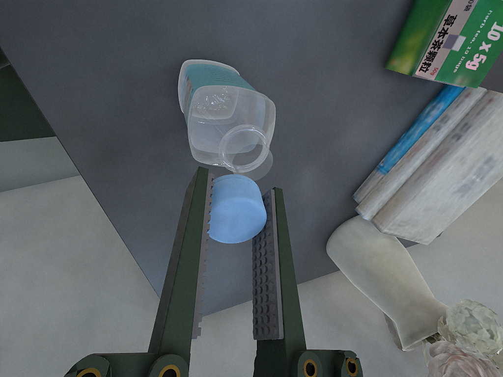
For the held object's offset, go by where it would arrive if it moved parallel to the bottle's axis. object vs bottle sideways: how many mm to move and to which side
19.1 mm, right

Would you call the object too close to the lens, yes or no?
No

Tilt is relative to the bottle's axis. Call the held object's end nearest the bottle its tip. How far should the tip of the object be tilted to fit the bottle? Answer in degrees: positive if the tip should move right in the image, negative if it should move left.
-7.2°

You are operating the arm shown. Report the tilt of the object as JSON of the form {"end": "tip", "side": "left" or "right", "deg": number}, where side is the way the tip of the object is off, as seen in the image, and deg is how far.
{"end": "tip", "side": "right", "deg": 7.2}
